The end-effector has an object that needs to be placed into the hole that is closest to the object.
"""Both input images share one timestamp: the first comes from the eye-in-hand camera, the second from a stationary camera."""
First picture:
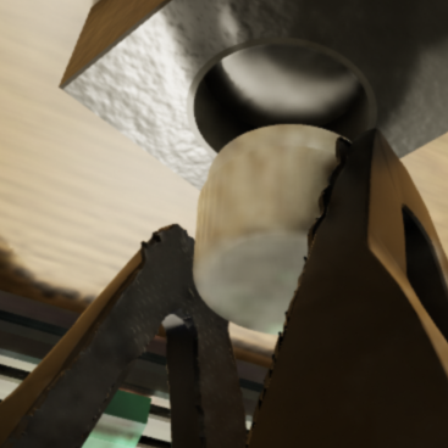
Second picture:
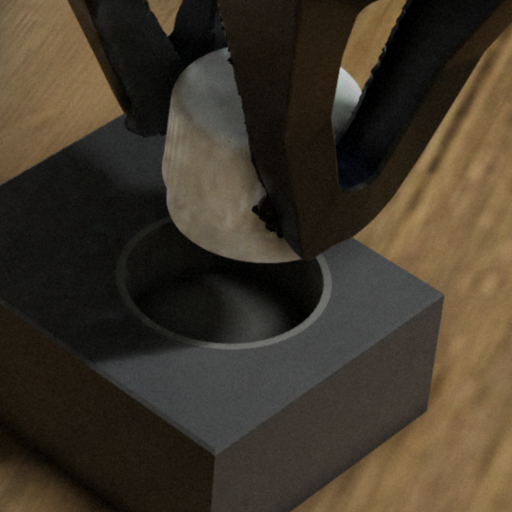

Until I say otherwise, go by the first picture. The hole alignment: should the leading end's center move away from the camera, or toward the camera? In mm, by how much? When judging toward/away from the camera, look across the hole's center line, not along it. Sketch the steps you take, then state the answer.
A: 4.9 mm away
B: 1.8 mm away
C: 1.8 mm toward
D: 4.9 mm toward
The first picture: leading end at [292, 185], hole at [281, 115]
The second picture: leading end at [259, 205], hole at [223, 276]
Let g be the gap along the axis, d the offset away from the first picture's camera, and s the offset to the right in the first picture
s ≈ 2.6 mm
In the first picture it looks 11.9 mm out along the axis: 0.66 g + 0.75 d - 0.01 s = 11.9
In the second picture it looks 4.7 mm across the axis (right is positive): 1.0 d - 0.09 s = 4.7
Solving: g = 12.5 mm, d = 4.9 mm
=> D
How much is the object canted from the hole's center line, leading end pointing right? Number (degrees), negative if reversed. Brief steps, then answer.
Leading end at [292, 185]
20 mm back along its center line: [288, 280]
If it were straight, that would be at [287, 280]
The difference has a component of 1.3 px right
At about 6.56 px/mm, that's 1.3 / 6.56 = 0.2 mm
Its back end leans asin(0.2 / 20) = 1° that way, so its leading end points left
=> -1
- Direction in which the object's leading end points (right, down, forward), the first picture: [0.03, -0.68, 0.73]
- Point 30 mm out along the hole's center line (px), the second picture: [235, 124]
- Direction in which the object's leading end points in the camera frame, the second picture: [-0.03, 0.76, 0.64]
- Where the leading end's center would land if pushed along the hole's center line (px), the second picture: [254, 266]
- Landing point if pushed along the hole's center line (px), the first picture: [294, 136]
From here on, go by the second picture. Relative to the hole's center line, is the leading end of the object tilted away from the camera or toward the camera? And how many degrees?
Toward, 1°
